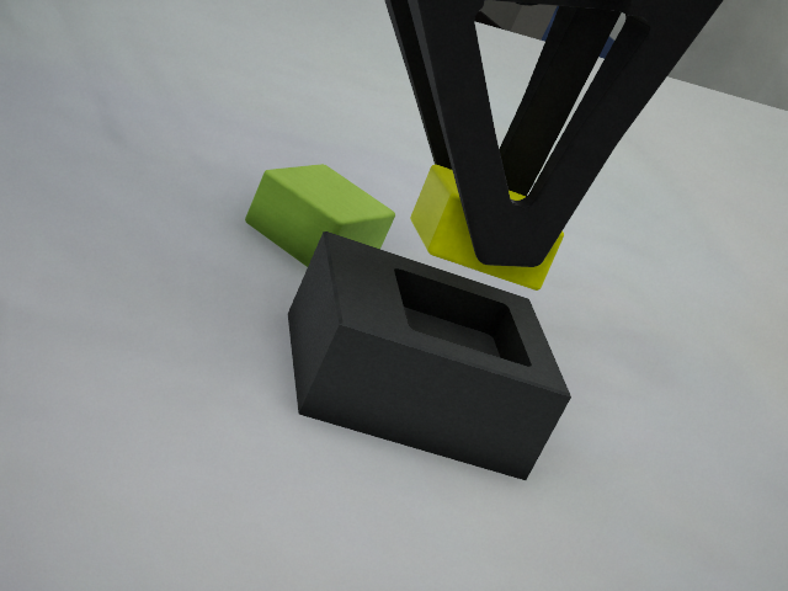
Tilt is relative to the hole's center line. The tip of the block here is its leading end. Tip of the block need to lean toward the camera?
No
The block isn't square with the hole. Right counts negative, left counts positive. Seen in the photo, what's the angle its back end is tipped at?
3°
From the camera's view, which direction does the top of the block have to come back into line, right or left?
Right
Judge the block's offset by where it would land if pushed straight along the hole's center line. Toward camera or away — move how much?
10.5 mm toward the camera.
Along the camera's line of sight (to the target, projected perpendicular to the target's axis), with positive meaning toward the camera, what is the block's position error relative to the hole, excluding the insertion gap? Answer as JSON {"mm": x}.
{"mm": -10.5}
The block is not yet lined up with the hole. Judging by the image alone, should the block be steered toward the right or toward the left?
Toward the right
